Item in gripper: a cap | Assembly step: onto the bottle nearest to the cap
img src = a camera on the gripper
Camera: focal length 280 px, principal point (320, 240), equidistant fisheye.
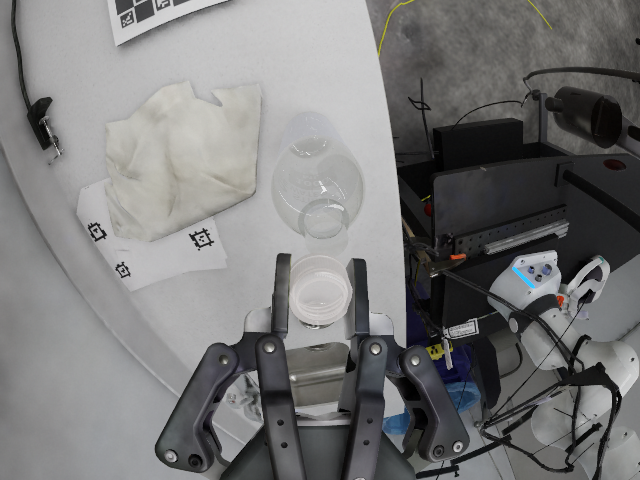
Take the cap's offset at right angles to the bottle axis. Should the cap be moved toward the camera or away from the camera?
toward the camera
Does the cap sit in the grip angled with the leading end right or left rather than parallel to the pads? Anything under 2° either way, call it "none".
none
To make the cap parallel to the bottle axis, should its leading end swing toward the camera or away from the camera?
Toward
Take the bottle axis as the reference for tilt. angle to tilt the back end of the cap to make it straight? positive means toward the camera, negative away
-10.2°
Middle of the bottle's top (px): (324, 223)
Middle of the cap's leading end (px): (317, 279)
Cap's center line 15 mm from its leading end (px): (320, 295)
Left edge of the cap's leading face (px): (287, 284)
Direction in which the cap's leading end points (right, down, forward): [-0.09, -0.37, 0.92]
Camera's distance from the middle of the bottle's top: 16.5 cm
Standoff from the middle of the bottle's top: 34.2 mm
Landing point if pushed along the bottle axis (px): (314, 243)
